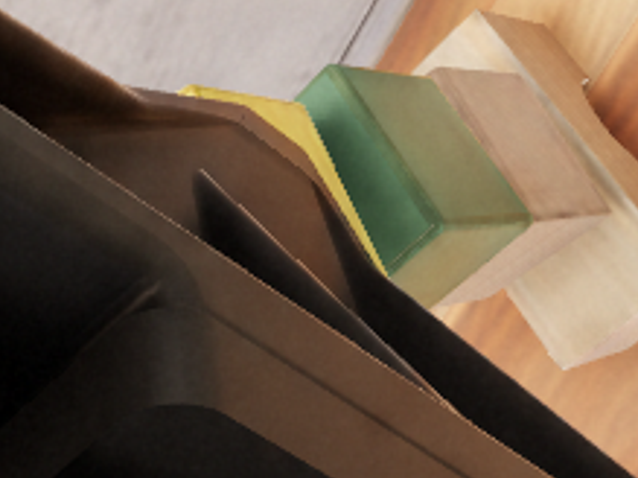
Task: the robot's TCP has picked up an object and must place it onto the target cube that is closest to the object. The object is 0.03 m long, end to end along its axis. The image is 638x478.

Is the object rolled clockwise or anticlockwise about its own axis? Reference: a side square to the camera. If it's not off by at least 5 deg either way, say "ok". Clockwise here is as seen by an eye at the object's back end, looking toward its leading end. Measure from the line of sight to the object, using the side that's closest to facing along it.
Anticlockwise
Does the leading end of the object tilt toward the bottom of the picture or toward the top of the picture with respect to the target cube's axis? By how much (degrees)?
Down, 0.3 deg
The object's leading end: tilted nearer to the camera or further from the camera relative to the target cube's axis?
Further
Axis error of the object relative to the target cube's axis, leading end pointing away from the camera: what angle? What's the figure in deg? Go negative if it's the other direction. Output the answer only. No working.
+11.9
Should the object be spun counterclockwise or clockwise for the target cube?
Counterclockwise
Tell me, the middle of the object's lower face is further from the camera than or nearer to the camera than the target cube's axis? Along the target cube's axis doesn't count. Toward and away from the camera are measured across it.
Further
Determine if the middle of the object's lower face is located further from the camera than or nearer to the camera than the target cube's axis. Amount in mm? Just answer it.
Further, 2.2 mm
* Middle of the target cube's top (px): (317, 201)
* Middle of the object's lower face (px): (264, 243)
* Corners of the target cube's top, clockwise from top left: (328, 57), (444, 228), (306, 347), (210, 179)
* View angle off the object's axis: 26.9 deg
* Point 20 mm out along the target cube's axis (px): (225, 205)
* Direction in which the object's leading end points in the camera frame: [0.48, 0.12, 0.87]
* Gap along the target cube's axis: 10.0 mm
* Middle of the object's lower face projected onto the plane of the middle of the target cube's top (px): (307, 240)
